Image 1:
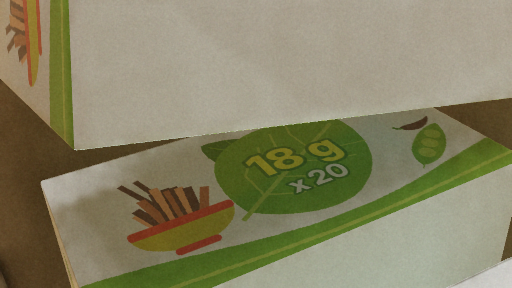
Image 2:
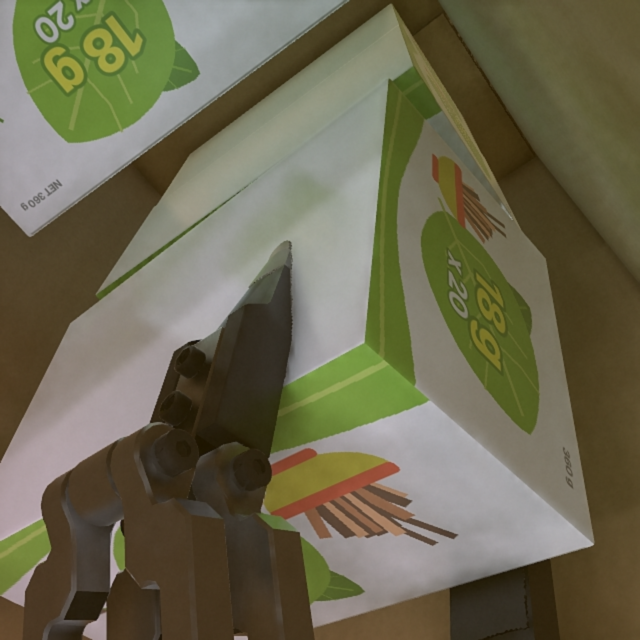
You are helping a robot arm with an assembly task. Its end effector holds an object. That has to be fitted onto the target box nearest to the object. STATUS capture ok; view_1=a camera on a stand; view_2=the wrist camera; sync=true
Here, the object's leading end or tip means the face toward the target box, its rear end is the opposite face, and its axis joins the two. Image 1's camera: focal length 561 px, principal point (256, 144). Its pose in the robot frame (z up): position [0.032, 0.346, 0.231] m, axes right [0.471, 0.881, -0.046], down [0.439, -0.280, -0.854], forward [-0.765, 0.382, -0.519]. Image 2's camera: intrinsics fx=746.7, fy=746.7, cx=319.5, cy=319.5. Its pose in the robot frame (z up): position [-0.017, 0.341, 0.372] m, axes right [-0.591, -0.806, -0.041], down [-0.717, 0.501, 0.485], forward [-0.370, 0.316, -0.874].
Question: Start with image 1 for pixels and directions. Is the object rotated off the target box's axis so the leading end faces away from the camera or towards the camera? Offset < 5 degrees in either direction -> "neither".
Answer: Towards
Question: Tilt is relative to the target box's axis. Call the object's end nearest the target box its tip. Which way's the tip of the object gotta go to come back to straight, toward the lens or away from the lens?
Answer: Away
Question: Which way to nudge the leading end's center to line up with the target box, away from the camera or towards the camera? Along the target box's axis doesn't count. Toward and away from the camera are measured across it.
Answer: Away
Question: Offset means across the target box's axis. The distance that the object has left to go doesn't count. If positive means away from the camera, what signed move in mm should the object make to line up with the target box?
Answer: +7.3 mm
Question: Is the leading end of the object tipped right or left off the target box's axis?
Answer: Left
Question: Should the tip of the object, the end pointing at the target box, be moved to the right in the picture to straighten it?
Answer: Yes
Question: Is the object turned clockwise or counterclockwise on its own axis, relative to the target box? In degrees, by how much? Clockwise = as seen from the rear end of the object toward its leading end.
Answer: Counterclockwise, 5 degrees
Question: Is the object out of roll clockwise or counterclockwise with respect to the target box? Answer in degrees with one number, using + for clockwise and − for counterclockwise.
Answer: -5
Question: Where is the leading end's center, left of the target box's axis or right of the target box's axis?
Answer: Right
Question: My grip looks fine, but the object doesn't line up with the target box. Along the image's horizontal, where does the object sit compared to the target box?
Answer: To the right of it.
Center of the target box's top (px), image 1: (282, 167)
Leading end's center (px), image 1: (286, 87)
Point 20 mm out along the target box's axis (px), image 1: (280, 112)
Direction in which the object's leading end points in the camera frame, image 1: [-0.06, 0.95, 0.29]
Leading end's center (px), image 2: (287, 291)
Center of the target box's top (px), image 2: (303, 269)
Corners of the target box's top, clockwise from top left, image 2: (92, 295), (413, 64), (527, 241), (218, 426)
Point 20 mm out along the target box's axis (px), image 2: (299, 294)
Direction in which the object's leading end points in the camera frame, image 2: [0.11, -0.69, 0.72]
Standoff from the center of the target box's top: 31.8 mm
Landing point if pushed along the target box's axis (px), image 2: (295, 250)
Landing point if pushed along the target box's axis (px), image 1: (288, 180)
